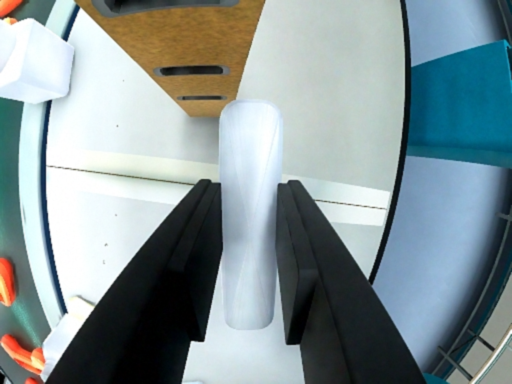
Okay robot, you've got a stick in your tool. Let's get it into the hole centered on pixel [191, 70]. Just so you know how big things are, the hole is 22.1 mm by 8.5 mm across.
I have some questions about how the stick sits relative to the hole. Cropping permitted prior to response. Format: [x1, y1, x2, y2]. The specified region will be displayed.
[110, 20, 410, 320]
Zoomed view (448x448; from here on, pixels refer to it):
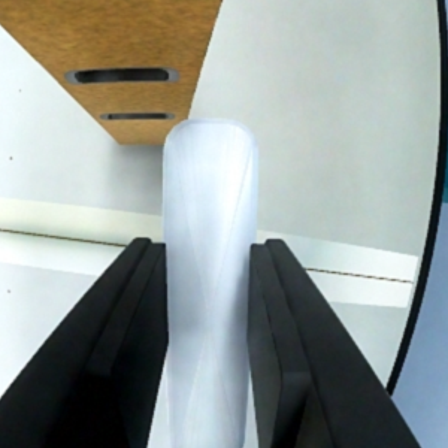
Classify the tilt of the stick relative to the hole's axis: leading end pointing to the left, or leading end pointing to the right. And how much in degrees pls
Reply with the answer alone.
0 degrees
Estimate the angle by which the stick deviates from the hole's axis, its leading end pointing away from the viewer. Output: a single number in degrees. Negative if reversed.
1
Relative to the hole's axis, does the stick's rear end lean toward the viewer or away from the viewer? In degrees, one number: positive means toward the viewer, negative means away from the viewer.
1
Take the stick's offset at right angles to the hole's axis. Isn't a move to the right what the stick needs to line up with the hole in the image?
No
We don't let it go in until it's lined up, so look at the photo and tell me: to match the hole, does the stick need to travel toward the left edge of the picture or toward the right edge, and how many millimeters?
Toward the left edge, 20.7 mm
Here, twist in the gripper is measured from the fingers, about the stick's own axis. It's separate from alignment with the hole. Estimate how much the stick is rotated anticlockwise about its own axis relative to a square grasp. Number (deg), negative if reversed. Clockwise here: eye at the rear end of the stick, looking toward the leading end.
-5
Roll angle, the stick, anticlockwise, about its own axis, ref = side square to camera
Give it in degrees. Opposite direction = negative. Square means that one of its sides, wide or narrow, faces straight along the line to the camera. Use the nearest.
-3
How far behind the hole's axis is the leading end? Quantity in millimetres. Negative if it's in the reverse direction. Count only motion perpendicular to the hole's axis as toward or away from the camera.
-3.9
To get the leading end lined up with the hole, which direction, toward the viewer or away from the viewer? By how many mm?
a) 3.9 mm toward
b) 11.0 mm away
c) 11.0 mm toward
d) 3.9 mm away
d
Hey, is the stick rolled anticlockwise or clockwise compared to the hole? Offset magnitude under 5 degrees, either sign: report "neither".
neither
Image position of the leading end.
(212, 119)
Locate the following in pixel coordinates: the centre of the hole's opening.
(121, 75)
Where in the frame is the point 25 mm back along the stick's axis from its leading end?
(209, 232)
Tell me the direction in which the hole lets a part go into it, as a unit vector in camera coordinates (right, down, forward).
[0.02, -0.98, -0.18]
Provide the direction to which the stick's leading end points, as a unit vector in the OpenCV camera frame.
[0.02, -0.99, -0.16]
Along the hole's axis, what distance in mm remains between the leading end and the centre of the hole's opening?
11.3 mm
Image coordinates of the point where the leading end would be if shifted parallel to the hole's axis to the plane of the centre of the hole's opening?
(213, 71)
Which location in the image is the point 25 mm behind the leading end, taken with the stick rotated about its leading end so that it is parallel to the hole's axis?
(210, 232)
